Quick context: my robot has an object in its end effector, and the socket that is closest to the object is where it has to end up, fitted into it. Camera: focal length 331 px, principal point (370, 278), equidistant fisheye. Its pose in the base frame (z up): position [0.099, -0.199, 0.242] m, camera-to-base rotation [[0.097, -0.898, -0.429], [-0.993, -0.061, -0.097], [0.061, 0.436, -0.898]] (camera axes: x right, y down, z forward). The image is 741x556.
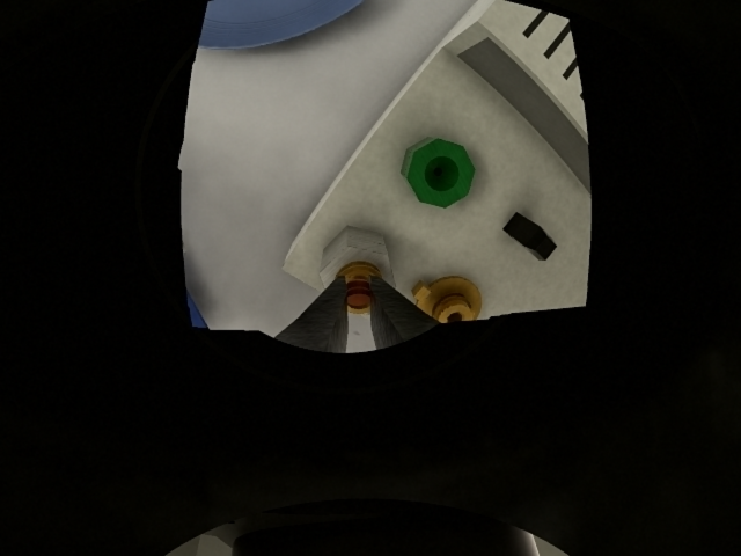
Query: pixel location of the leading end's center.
(357, 285)

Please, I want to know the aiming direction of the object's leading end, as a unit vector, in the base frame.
[0.52, 0.06, -0.85]

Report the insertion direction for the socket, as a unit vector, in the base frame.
[0.00, 0.00, -1.00]

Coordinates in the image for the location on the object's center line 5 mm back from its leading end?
(358, 295)

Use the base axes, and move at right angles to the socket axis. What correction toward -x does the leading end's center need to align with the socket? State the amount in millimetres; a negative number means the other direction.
7.9

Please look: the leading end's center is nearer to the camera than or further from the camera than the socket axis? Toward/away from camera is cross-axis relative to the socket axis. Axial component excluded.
Nearer

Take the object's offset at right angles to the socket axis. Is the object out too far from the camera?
No

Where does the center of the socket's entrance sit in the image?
(359, 295)

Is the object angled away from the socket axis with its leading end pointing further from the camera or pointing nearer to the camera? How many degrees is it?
31.5° nearer

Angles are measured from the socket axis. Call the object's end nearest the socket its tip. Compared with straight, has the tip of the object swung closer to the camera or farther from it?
closer

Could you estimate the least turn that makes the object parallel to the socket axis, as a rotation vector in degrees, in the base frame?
[-4, 31, 0]

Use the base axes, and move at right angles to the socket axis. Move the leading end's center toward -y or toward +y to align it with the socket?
-y

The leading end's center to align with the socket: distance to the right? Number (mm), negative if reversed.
0.5

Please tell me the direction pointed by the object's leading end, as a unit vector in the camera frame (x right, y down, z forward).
[-0.06, -0.84, 0.54]

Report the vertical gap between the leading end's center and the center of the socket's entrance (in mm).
6.0
